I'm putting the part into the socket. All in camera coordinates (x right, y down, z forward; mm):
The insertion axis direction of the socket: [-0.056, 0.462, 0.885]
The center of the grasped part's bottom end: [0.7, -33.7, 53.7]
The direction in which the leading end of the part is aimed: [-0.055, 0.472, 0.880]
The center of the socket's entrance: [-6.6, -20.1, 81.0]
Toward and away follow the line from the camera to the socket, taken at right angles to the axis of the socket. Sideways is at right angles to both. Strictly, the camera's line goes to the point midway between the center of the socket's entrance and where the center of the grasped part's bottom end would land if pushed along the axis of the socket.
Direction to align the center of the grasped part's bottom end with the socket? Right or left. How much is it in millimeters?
Left, 6 mm
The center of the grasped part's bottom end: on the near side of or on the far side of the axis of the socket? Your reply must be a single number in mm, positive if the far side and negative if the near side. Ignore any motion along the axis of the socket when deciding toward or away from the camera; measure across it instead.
-1
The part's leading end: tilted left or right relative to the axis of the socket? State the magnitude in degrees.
0 degrees
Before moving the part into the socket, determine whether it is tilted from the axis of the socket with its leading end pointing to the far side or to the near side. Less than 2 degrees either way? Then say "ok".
ok
